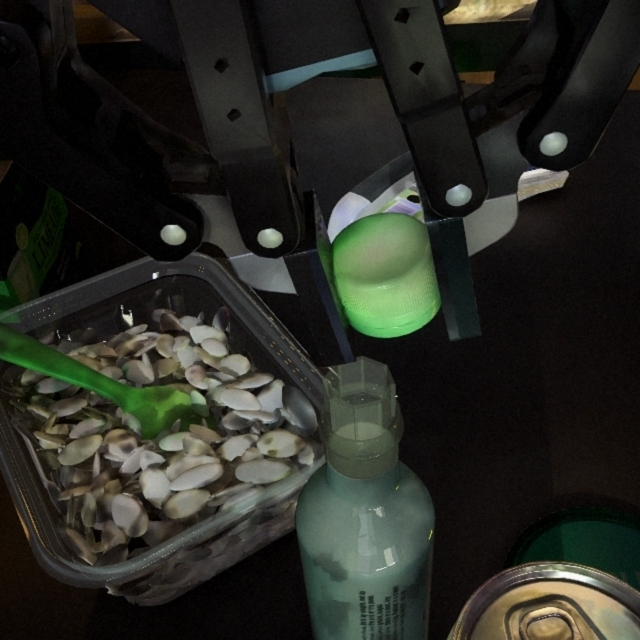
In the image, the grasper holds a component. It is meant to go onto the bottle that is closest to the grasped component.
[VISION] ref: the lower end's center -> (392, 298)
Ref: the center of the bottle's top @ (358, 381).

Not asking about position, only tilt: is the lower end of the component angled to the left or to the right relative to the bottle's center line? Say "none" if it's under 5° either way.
right
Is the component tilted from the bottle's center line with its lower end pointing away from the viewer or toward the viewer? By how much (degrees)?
away, 7°
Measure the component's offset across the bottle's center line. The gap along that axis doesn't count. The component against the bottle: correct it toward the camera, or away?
away
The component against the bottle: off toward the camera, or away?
toward the camera
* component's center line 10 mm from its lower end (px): (385, 270)
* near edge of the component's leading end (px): (395, 337)
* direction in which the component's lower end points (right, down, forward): [0.25, 0.64, 0.73]
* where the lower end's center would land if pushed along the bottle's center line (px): (392, 397)
